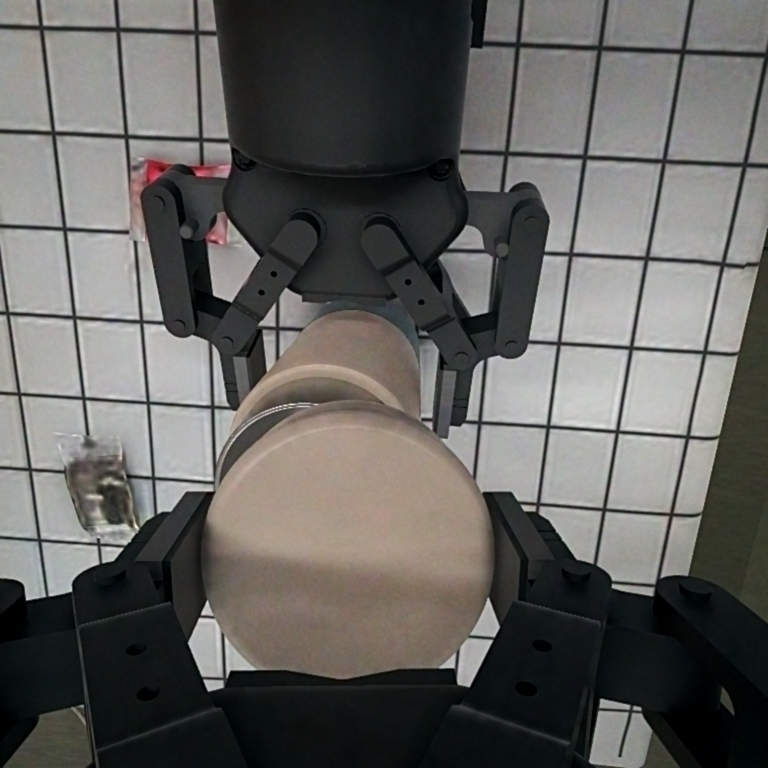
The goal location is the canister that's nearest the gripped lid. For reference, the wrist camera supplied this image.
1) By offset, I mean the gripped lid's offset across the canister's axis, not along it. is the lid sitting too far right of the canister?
yes

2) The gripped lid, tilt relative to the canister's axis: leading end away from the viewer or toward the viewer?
Away

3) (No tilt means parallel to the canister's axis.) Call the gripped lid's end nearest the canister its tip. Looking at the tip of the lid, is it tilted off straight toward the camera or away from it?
Away

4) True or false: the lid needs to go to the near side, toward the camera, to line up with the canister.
False

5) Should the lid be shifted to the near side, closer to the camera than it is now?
No
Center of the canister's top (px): [310, 494]
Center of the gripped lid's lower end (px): [351, 521]
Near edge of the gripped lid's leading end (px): [384, 404]
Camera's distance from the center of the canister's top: 18.2 cm
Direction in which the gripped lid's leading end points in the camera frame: [-0.04, -0.05, 1.00]
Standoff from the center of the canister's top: 15.4 mm
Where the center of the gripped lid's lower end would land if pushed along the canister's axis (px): [356, 494]
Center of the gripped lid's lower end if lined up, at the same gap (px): [300, 521]
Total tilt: 15.3°
